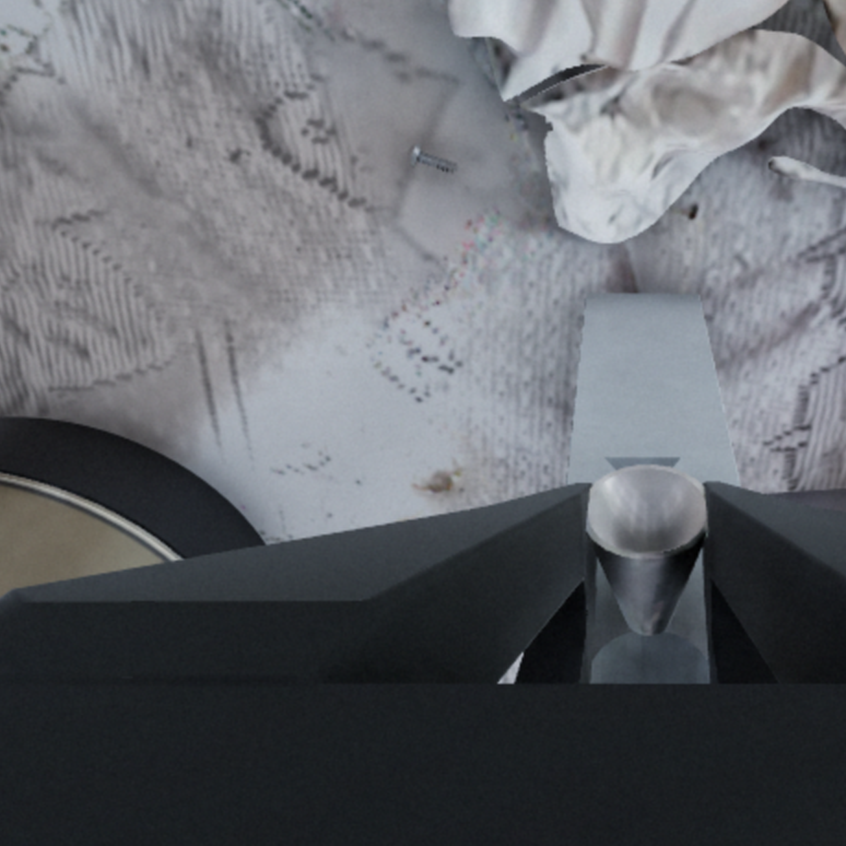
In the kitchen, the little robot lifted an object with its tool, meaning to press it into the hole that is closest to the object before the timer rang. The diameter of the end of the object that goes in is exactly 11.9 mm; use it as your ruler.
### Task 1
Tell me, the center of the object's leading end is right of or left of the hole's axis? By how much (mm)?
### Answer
Left, 0.6 mm
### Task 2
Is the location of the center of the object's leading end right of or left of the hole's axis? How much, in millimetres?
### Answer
Left, 0.6 mm
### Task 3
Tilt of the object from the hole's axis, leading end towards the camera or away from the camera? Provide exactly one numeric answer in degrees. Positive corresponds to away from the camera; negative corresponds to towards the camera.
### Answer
4
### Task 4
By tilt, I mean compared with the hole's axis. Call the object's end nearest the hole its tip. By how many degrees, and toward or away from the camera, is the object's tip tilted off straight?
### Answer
4 degrees, away from the camera.
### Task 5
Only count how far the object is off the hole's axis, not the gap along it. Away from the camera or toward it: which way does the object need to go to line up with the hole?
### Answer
toward
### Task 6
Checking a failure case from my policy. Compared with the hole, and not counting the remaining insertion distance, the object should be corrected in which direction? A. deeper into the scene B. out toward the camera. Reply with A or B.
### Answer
B
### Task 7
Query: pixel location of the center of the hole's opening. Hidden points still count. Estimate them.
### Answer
x=651, y=680
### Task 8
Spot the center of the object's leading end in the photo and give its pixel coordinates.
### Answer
x=648, y=618
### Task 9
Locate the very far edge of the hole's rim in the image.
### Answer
x=652, y=629
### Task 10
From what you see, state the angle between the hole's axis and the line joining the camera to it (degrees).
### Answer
41°
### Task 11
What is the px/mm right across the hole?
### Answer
8.0
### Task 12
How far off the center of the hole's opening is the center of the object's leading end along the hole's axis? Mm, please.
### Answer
4.6 mm
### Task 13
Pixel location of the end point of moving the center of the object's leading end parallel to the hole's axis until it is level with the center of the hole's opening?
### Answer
x=647, y=645
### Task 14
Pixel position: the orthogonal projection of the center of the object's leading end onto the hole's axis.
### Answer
x=651, y=653
